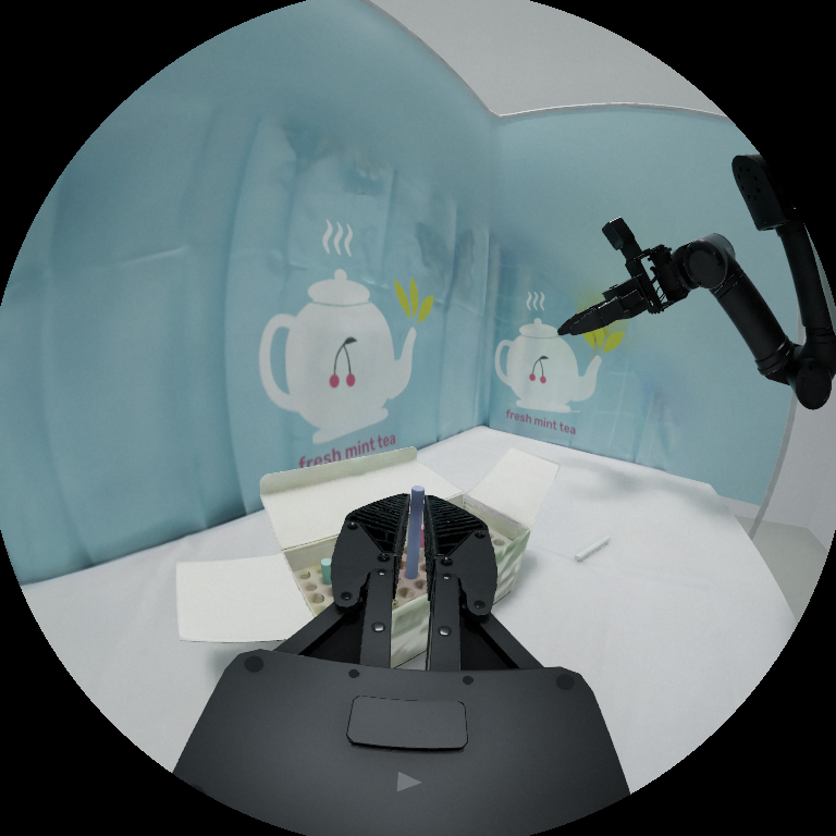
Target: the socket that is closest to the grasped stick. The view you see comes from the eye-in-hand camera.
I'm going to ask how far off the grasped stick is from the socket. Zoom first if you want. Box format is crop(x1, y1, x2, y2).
crop(350, 500, 460, 610)
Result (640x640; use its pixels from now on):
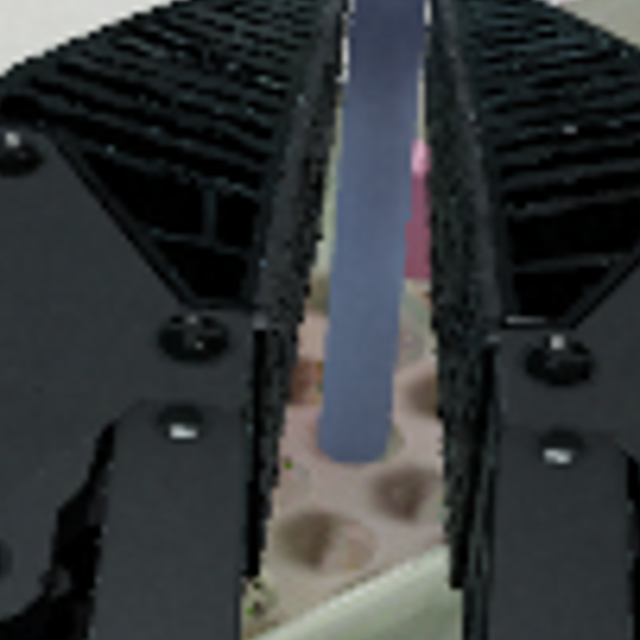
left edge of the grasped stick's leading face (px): (317, 438)
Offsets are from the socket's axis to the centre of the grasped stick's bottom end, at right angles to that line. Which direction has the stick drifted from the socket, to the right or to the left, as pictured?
It has drifted to the left.
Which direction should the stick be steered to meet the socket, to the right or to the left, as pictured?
It should be steered to the right.
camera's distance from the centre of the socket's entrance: 22.1 cm
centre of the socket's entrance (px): (368, 438)
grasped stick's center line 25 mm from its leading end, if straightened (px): (364, 288)
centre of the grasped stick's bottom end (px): (353, 441)
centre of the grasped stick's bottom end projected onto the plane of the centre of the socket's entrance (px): (352, 452)
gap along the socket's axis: 2.0 mm
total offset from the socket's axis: 3.2 mm
